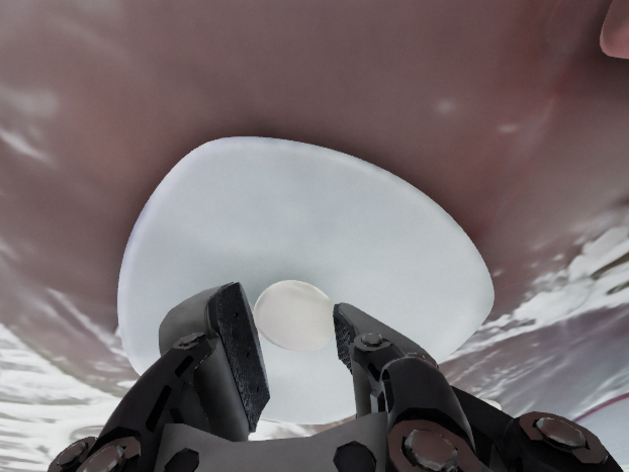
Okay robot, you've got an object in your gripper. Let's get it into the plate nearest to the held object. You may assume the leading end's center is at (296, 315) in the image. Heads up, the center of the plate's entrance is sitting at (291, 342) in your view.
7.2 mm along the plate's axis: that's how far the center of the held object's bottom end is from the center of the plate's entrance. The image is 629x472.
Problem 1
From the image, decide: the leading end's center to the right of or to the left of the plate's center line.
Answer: right

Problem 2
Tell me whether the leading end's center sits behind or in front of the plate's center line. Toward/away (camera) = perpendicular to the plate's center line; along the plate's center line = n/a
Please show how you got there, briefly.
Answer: Leading end at (296, 315), plate at (291, 342)
Gap along the axis ≈ 7.2 mm
Pushed straight in, it lands at (295, 306)
Its miss has a component of 36.0 px toward the viewer
Scale that way ≈ 1.3 px/mm
Offset = 36.0 / 1.3 = 27.7 mm
Final answer: in front

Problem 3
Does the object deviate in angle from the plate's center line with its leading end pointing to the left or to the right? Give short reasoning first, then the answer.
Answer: Leading end at (296, 315)
10 mm back along its center line: (295, 329)
If it were straight, that would be at (297, 330)
The difference has a component of 1.9 px to the left
At about 2.19 px/mm, that's 1.9 / 2.19 = 0.9 mm
Its rear end leans asin(0.9 / 10) = 5° that way, so its leading end points to the right
Final answer: right

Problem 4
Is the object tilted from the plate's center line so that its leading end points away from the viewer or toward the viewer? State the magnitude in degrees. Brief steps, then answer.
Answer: If it were straight, the object would be seen about 42° from end-on
It's seen about 40° from end-on
Its rear end leans 42 - 40 = 2° toward the viewer, so its leading end points away from the viewer
Final answer: 2° away

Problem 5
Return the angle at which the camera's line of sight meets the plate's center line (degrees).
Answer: 49

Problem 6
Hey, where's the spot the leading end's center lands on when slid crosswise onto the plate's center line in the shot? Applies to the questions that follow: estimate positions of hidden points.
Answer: (291, 352)
